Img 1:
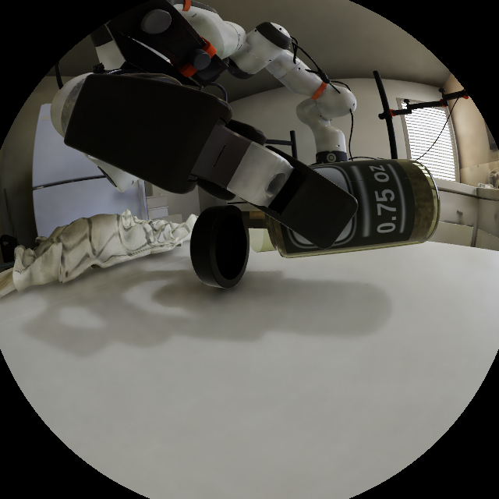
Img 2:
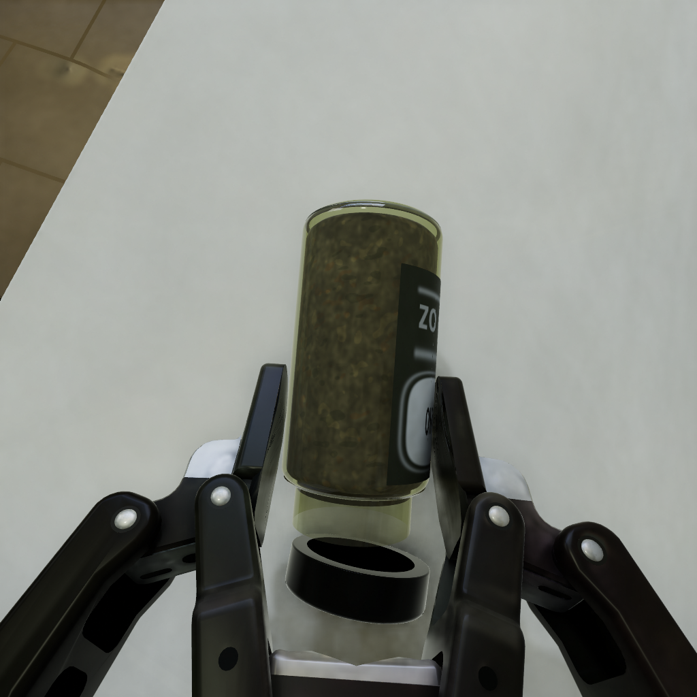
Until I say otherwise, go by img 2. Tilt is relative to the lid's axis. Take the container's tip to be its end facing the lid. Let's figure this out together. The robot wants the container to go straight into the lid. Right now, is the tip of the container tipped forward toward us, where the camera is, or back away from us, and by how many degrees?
Back away from us, 8 degrees.
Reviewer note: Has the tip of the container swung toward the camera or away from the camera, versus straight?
The tip has swung 8° away from the camera.
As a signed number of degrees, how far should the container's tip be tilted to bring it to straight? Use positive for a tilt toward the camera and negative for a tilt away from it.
+8°
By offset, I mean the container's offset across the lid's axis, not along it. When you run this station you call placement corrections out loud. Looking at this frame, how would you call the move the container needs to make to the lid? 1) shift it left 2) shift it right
2
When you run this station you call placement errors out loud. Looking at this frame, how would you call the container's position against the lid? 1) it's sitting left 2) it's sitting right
1
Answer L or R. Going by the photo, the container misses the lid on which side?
L
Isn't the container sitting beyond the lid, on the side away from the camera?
No
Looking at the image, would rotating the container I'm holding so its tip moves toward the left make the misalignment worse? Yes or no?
No
